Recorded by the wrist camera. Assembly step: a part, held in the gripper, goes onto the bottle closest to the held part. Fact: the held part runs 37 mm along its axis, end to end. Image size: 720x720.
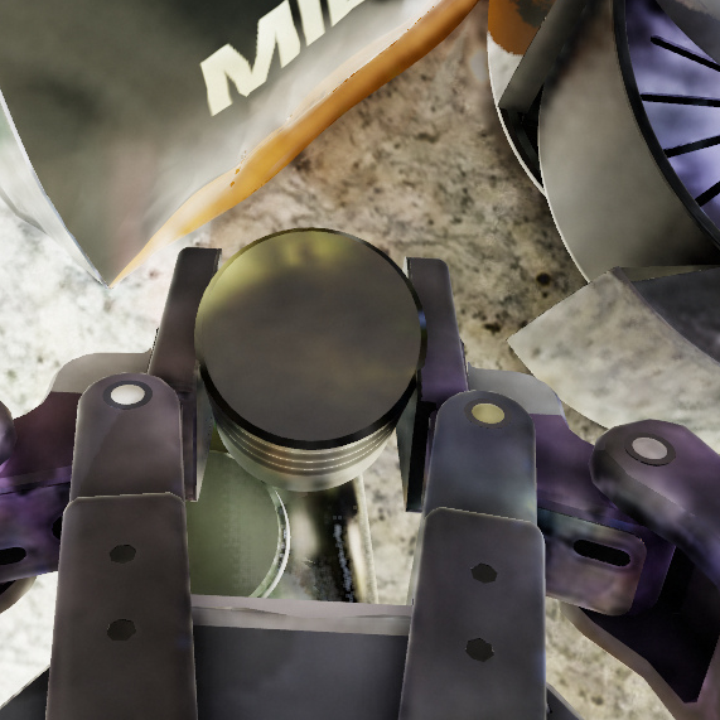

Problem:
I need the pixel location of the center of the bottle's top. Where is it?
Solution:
(196,532)
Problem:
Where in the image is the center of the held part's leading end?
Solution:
(305,399)
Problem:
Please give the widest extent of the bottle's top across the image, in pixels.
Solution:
169
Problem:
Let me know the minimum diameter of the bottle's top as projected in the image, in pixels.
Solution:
162
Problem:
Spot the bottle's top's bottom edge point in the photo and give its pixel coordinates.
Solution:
(194,617)
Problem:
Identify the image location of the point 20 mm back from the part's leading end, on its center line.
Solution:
(308,367)
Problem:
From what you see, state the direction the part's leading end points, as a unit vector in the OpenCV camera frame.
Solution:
[-0.03, 0.29, 0.96]
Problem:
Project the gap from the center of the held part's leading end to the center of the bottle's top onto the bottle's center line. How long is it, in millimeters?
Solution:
Hard to tell from nearly end-on: probably 0 to 14 mm. A side view would help.
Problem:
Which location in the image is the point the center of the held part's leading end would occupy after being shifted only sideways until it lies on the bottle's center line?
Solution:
(193,530)
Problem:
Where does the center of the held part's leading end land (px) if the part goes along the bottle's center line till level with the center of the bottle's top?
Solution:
(304,406)
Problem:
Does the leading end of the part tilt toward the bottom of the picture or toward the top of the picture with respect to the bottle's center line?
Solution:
down
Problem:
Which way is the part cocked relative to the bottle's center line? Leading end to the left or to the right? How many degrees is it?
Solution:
0°
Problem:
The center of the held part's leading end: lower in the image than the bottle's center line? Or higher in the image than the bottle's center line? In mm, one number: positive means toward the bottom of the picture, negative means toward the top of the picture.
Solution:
-21.5
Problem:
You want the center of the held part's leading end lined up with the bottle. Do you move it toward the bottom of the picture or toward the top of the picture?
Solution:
down
